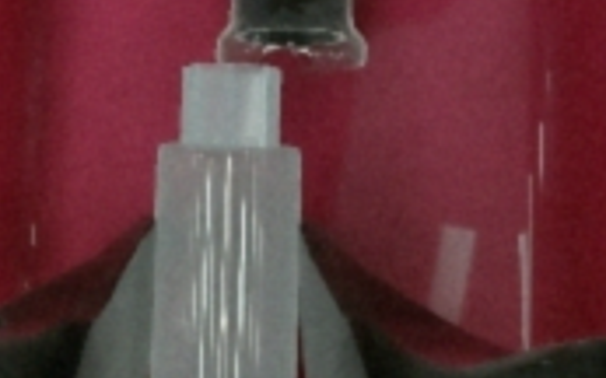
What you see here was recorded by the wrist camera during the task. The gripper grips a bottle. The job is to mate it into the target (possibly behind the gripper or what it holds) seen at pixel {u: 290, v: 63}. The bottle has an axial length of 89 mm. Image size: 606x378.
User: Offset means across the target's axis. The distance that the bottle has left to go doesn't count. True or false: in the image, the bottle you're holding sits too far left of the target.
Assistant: True

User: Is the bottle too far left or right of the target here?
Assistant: left
